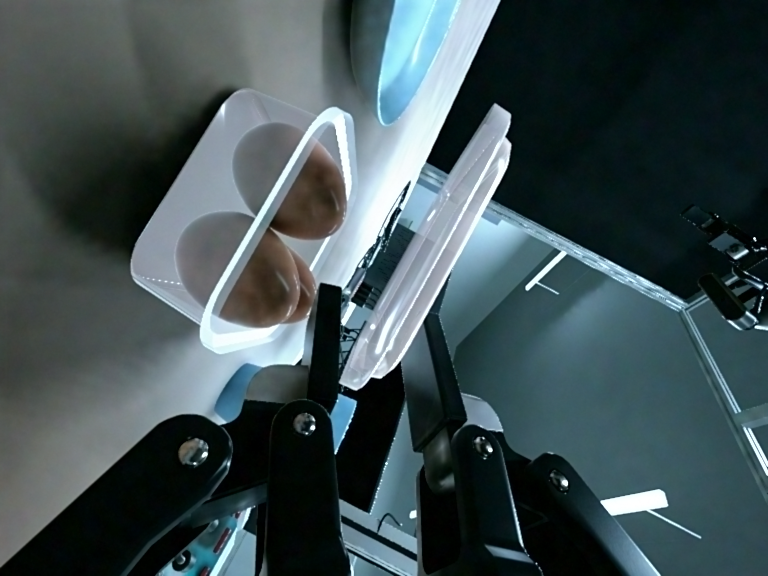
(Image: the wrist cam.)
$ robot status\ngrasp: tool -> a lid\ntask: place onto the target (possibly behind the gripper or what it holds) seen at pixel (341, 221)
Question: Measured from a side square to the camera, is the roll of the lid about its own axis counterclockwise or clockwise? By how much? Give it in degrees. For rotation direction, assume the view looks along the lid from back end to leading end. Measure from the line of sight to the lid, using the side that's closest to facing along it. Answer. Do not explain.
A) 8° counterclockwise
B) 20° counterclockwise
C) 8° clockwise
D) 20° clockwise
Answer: C
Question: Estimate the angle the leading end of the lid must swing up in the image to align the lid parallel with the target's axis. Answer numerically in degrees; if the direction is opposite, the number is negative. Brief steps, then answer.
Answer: Leading end at [405, 255]
10 mm back along its center line: [426, 267]
If it were straight, that would be at [426, 266]
The difference has a component of 0.6 px down in the image
At about 2.39 px/mm, that's 0.6 / 2.39 = 0.3 mm
Its back end leans asin(0.3 / 10) = 2° that way, so its leading end points up in the image
Answer: -2
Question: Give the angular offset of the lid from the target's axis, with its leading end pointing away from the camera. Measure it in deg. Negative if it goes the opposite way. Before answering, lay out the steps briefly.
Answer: If it were straight, the lid would be seen about 91° from end-on
It's seen about 92° from end-on
Its back end leans 92 - 91 = 1° away from the camera, so its leading end points towards the camera
Answer: -1
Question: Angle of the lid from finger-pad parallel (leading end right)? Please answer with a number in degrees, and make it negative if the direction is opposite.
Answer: -68
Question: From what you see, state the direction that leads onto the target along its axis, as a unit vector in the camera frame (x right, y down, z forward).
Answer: [-0.89, -0.46, 0.00]
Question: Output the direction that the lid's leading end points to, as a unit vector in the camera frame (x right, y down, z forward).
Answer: [-0.87, -0.48, -0.02]
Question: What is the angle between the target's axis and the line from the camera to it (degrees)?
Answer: 78
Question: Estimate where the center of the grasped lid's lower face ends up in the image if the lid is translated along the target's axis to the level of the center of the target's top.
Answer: [340, 221]
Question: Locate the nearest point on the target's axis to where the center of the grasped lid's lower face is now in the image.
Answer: [405, 255]
